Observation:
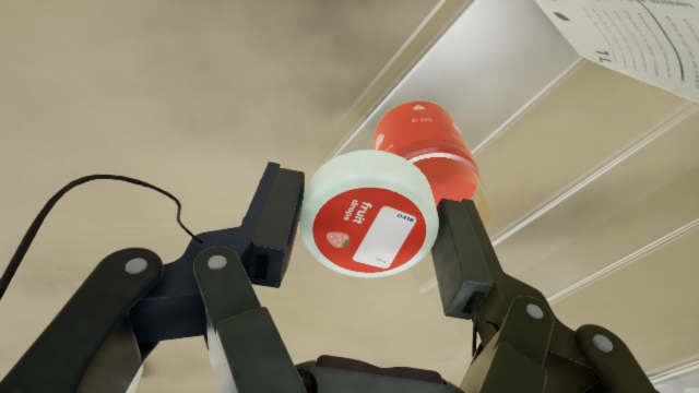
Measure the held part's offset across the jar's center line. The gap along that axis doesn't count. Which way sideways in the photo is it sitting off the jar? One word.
left
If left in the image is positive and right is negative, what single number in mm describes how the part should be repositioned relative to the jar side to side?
-29.2 mm
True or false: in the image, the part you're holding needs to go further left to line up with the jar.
False
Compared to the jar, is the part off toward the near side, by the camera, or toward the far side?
Toward the near side, 17.0 mm.
